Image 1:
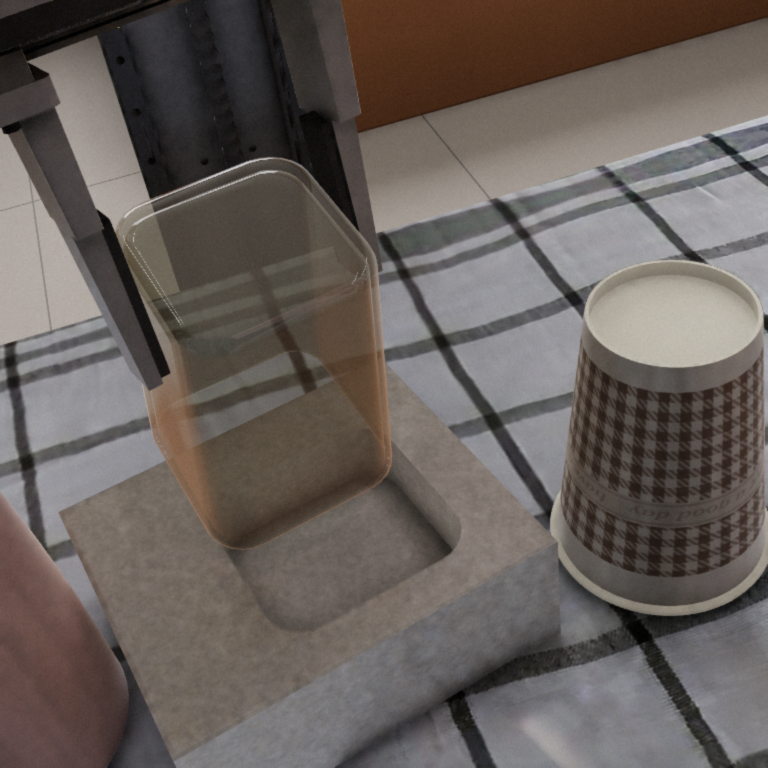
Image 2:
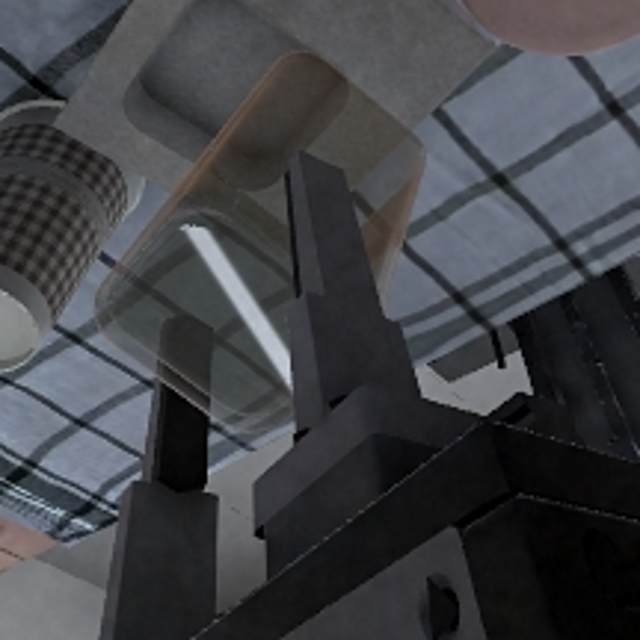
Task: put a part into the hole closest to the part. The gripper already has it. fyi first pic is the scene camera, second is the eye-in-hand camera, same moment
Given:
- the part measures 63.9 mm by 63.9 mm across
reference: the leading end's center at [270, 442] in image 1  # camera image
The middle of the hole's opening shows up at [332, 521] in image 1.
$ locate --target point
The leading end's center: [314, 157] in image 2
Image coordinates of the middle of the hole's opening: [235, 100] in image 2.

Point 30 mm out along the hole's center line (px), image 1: [315, 453]
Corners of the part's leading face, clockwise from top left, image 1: [139, 415], [308, 337], [407, 470], [226, 565]
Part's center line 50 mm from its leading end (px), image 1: [257, 345]
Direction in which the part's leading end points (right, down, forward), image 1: [-0.01, 0.60, 0.80]
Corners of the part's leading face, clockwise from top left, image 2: [297, 34], [442, 155], [328, 263], [197, 159]
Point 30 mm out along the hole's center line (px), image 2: [222, 145]
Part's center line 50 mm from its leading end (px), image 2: [275, 231]
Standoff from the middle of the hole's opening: 0.0095 m
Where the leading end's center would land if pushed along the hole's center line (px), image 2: [314, 143]
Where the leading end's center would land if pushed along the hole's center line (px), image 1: [276, 462]
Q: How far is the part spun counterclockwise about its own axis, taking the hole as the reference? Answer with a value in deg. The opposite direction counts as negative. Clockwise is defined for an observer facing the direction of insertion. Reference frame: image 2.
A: +1
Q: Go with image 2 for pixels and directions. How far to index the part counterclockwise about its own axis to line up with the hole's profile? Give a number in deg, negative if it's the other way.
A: -1
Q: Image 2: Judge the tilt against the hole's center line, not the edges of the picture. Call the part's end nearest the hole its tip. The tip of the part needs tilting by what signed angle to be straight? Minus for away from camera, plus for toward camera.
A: +6°
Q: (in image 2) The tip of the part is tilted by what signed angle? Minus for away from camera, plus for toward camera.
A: -6°
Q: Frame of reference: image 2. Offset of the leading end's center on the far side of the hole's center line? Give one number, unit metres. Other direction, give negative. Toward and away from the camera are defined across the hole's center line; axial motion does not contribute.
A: +0.0130
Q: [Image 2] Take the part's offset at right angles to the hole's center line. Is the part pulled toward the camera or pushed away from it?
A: pushed
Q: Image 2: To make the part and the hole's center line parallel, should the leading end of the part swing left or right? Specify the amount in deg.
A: Left, 13°
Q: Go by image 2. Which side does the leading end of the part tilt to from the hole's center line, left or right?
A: Right
